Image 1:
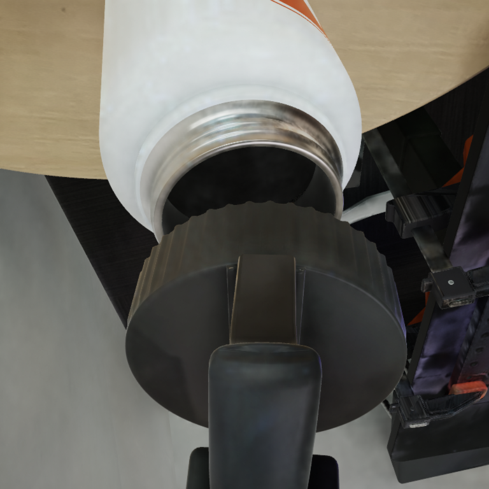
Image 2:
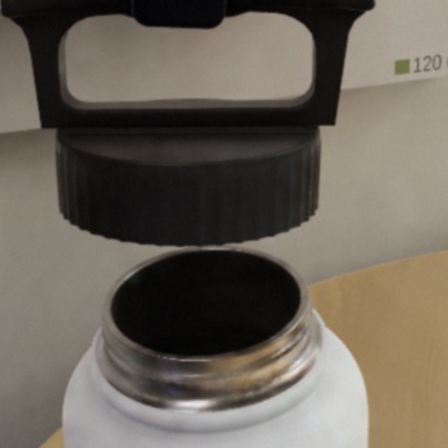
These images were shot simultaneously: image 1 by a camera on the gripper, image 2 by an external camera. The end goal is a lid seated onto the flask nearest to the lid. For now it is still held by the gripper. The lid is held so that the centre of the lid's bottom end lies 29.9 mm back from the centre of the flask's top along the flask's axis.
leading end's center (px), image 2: (188, 203)
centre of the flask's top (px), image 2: (204, 297)
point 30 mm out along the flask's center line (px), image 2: (196, 203)

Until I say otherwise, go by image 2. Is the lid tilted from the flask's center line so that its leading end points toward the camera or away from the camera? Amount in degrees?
toward, 11°

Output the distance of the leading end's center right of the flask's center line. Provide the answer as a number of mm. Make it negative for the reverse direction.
-2

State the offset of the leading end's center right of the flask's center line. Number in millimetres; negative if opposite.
-2
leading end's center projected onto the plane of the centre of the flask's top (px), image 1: (248, 226)
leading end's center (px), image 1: (265, 301)
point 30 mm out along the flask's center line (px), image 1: (268, 296)

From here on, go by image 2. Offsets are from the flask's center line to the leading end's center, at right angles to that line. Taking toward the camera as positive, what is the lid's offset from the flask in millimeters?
-1 mm

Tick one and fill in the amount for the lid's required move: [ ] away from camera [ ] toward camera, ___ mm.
Toward camera, 1 mm

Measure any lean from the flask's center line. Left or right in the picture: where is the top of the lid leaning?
Right

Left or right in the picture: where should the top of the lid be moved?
Left
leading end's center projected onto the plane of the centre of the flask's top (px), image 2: (196, 297)
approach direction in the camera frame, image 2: [0.09, 0.82, 0.56]
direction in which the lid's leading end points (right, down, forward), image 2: [0.02, 0.92, 0.39]
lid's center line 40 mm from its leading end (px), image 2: (187, 50)
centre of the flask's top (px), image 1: (250, 220)

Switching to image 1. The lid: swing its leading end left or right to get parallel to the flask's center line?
left

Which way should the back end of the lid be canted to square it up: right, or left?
It should be canted right.
